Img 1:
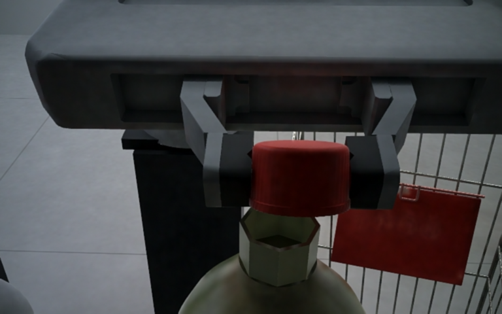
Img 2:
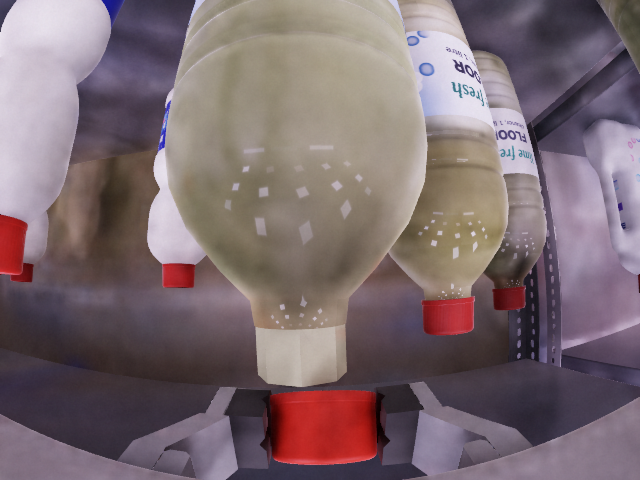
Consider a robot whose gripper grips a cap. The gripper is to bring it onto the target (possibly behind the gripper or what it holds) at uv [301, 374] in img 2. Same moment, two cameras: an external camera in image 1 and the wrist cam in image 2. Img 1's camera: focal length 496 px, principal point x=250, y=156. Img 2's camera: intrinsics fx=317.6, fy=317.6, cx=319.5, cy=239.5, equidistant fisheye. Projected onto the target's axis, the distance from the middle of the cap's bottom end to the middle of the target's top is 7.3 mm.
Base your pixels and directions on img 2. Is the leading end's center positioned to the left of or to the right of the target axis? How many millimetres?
5.8 mm right
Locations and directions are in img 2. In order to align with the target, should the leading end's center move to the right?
no
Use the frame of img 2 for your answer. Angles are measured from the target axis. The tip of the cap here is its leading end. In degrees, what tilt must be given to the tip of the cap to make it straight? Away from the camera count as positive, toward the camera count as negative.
-26°
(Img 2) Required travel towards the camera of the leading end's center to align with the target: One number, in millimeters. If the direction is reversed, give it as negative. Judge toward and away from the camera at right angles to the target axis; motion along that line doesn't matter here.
-0.4
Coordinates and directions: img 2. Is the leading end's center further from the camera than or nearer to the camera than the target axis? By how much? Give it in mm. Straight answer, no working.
0.4 mm nearer
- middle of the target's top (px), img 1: x=279, y=223
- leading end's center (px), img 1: x=299, y=205
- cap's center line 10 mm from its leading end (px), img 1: x=299, y=173
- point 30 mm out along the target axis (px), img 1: x=284, y=141
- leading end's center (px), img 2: x=322, y=397
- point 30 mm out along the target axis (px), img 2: x=306, y=462
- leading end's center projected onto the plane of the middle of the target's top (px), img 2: x=321, y=373
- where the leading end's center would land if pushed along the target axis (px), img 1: x=297, y=223
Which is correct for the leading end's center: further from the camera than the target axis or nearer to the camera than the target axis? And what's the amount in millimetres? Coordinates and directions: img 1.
0.7 mm further
